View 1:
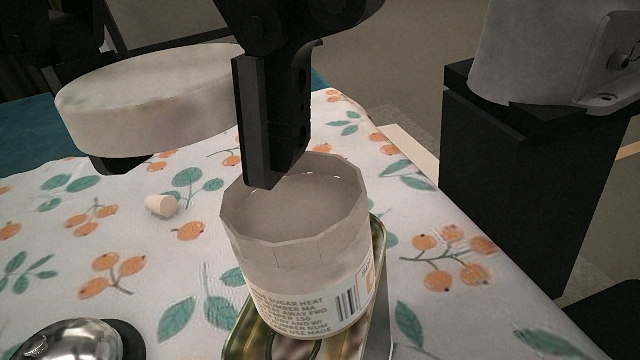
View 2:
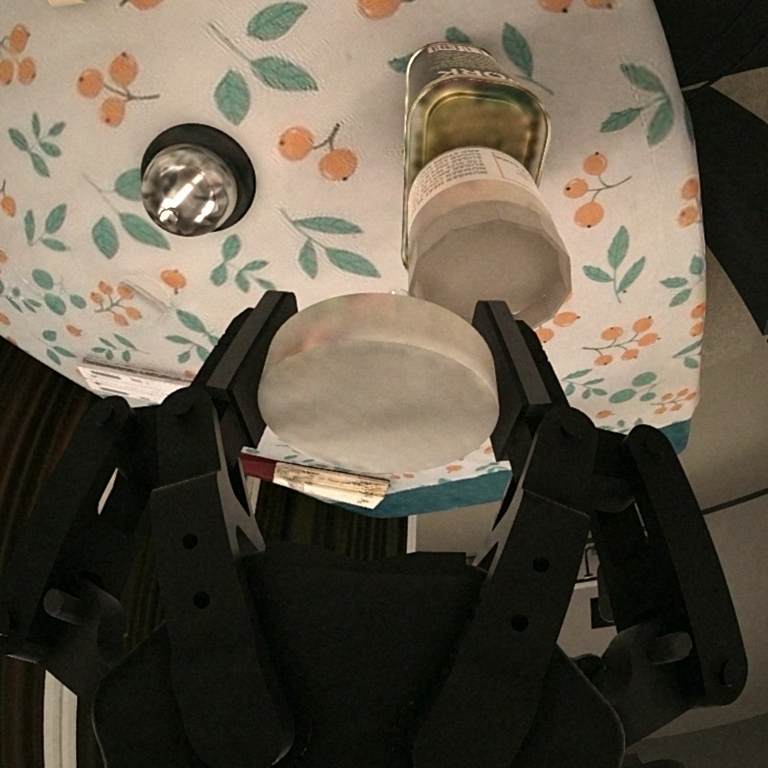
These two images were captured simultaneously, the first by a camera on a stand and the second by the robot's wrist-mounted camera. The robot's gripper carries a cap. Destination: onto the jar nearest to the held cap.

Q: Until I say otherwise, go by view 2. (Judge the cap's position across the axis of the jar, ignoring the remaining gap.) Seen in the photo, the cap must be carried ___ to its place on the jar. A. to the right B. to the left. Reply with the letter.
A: A

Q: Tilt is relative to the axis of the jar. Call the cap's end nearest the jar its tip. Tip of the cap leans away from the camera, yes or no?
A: Yes

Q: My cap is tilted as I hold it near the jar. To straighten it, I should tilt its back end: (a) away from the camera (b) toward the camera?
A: a

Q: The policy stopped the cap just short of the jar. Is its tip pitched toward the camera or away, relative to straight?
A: Its tip is pitched away from the camera.
